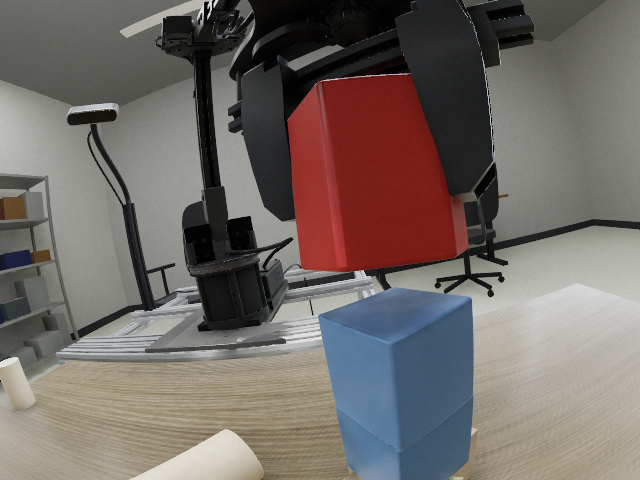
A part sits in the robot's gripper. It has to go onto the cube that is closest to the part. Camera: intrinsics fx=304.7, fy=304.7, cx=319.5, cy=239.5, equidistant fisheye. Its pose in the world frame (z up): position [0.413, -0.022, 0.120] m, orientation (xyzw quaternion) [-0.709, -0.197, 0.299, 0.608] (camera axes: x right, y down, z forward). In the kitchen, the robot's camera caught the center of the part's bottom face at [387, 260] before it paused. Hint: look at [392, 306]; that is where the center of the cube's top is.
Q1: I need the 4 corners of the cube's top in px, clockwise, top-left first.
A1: [315, 314], [394, 284], [474, 295], [390, 343]
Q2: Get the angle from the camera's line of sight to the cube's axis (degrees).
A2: 70.7
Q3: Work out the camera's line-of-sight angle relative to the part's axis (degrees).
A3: 85.9
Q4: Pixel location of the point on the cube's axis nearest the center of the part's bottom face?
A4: [386, 261]
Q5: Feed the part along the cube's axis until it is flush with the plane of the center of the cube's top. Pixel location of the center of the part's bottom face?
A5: [393, 304]
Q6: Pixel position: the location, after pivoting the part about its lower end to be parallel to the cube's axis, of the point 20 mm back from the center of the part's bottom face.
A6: [373, 182]
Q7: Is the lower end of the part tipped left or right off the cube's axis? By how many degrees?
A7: 2.7 degrees left
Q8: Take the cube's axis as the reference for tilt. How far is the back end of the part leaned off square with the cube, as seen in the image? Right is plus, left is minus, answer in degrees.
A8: 2.7°
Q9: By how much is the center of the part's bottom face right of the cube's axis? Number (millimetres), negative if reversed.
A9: 0.3
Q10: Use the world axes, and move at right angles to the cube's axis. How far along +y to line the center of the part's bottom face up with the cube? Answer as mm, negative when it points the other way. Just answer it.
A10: -1.8
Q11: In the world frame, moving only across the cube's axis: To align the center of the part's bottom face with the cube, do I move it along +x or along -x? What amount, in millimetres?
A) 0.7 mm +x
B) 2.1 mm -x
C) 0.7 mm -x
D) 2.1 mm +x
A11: A
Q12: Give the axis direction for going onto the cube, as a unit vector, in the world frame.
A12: [0.00, 0.00, -1.00]
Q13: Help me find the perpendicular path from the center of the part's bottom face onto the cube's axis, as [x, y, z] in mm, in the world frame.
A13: [0.7, -1.8, 0.0]
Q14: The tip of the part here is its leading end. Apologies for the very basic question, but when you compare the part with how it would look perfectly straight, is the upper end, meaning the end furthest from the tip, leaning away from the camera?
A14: Yes
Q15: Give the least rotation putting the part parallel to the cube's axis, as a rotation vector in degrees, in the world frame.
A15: [7, 1, 0]
